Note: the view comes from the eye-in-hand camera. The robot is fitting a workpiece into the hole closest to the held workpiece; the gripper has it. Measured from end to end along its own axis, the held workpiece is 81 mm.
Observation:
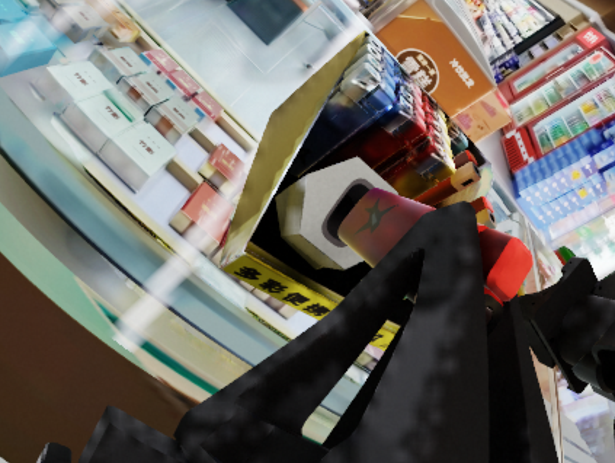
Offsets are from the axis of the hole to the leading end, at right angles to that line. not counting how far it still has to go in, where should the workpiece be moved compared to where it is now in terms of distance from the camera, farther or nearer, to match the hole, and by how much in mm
farther, 4.7 mm
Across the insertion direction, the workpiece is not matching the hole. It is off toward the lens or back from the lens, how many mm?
Toward the lens, 4.7 mm.
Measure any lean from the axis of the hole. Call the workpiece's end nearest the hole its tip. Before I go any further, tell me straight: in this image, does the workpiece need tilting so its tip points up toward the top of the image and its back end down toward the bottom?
No
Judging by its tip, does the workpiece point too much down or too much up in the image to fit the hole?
up
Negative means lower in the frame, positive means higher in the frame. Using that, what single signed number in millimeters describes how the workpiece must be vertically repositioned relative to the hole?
+2.0 mm
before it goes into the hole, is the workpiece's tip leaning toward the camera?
no
